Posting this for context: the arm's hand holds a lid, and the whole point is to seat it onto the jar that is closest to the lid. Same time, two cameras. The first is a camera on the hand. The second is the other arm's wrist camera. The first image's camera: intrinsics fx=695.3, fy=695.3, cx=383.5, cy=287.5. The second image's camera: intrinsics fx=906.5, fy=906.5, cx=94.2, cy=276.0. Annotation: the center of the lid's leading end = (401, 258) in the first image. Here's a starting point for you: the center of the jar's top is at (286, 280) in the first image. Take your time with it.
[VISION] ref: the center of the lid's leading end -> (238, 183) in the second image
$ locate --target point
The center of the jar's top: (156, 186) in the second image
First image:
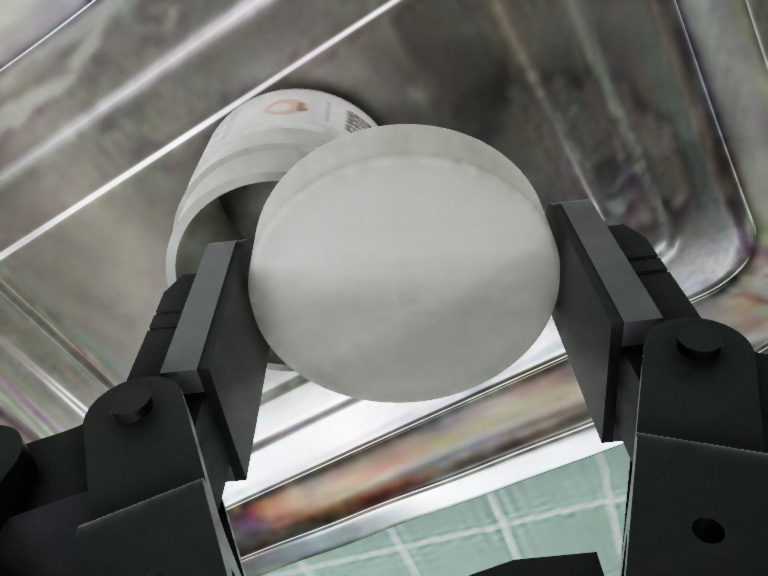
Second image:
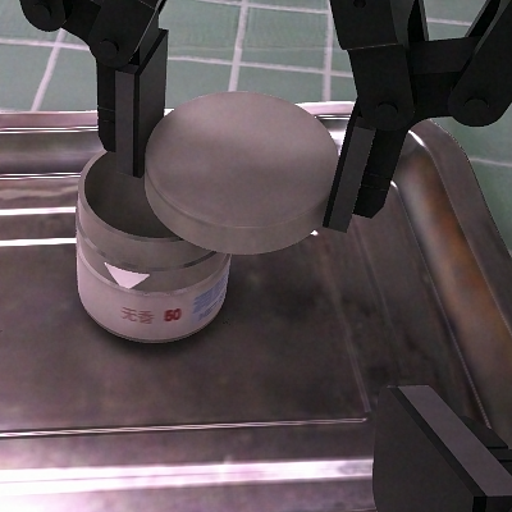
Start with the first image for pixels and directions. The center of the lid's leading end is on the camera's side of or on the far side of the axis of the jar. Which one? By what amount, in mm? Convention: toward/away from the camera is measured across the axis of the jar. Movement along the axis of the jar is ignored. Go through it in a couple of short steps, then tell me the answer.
The first image: leading end at (401, 258), jar at (286, 280)
The second image: leading end at (238, 183), jar at (156, 186)
Let g be the gap along the axis, d the offset away from the first image's camera, and s the offset to the right in the first image
s ≈ 21.5 mm
In the first image it looks -7.5 mm out along the axis: 0.55 g + 0.83 d - 0.12 s = -7.5
In the second image it looks 1.9 mm out along the axis: 0.74 g - 0.59 d - 0.32 s = 1.9
Solving: g = 4.7 mm, d = -9.0 mm
Answer: 9.0 mm to the camera's side
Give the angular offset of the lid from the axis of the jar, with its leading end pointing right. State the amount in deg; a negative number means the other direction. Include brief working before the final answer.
Leading end at (401, 258)
10 mm back along its center line: (404, 292)
If it were straight, that would be at (404, 288)
The difference has a component of 0.9 px right
At about 5.81 px/mm, that's 0.9 / 5.81 = 0.2 mm
Its rear end leans asin(0.2 / 10) = 1° that way, so its leading end points left
Answer: -1
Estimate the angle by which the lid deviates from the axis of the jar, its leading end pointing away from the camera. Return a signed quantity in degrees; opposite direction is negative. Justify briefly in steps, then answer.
Leading end at (401, 258)
10 mm back along its center line: (404, 292)
If it were straight, that would be at (404, 288)
The difference has a component of 3.7 px away from the camera
At about 4.87 px/mm, that's 3.7 / 4.87 = 0.8 mm
Its rear end leans asin(0.8 / 10) = 5° that way, so its leading end points towards the camera
Answer: -5
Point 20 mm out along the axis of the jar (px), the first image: (275, 344)
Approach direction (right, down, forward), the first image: [-0.02, -0.55, 0.83]
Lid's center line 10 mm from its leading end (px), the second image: (241, 157)
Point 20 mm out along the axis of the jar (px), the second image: (159, 132)
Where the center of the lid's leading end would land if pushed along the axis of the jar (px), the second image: (236, 195)
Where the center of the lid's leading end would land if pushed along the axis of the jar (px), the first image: (400, 245)
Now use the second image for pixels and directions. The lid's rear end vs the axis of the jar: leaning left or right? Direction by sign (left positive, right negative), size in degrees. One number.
1
